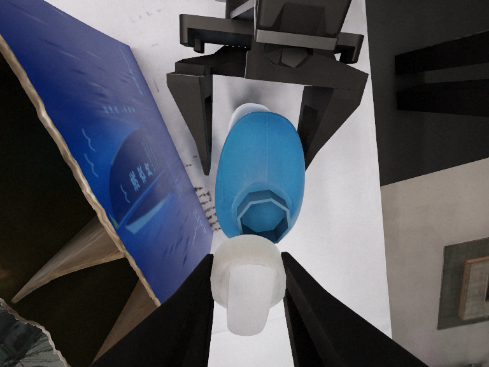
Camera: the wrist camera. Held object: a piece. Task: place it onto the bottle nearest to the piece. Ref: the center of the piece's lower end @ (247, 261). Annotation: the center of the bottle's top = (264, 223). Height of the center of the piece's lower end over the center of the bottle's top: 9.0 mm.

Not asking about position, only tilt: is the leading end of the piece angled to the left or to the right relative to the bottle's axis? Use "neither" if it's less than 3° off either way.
neither
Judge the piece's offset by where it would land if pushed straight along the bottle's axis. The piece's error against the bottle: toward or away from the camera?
Away
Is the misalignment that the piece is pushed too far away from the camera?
Yes
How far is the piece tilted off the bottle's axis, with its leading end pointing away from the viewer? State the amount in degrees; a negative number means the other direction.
-5.4
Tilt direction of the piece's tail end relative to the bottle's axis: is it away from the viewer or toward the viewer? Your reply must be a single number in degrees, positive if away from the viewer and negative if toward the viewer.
5.4
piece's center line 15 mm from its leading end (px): (248, 289)
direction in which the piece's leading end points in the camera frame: [-0.02, -0.44, 0.90]
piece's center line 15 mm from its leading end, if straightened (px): (248, 286)
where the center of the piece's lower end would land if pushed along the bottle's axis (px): (246, 249)
